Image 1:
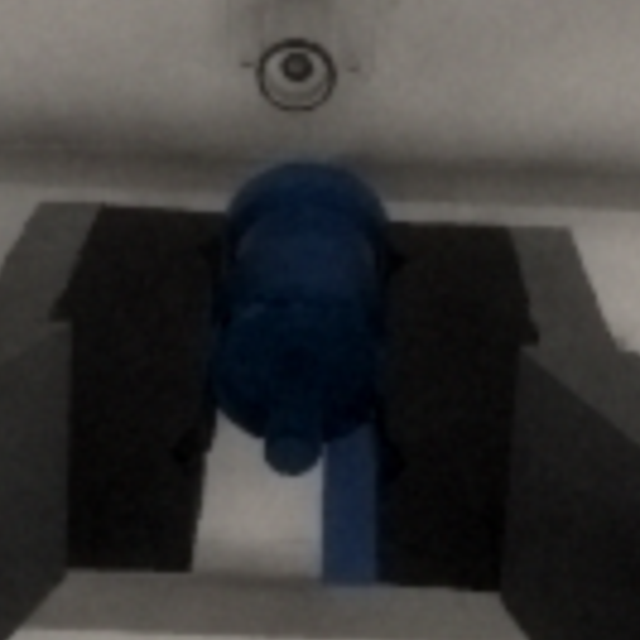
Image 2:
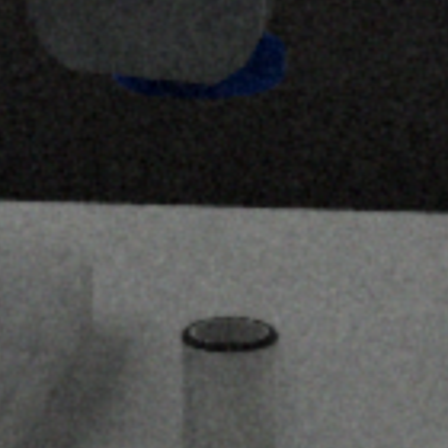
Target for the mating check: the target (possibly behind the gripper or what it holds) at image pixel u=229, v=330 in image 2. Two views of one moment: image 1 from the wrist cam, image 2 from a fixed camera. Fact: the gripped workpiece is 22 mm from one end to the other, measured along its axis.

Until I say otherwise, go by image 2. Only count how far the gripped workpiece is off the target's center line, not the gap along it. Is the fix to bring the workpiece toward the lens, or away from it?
Away from the lens, 2 mm.
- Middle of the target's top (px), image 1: x=295, y=77
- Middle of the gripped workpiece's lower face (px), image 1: x=306, y=235
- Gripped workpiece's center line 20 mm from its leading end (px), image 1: x=292, y=427
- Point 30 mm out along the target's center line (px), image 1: x=277, y=269
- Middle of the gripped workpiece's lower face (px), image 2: x=199, y=80
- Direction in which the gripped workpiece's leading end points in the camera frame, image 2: [0.00, 0.98, 0.19]
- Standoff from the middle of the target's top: 23 mm
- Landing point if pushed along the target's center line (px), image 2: x=200, y=337
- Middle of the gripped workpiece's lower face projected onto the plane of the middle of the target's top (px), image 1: x=314, y=98
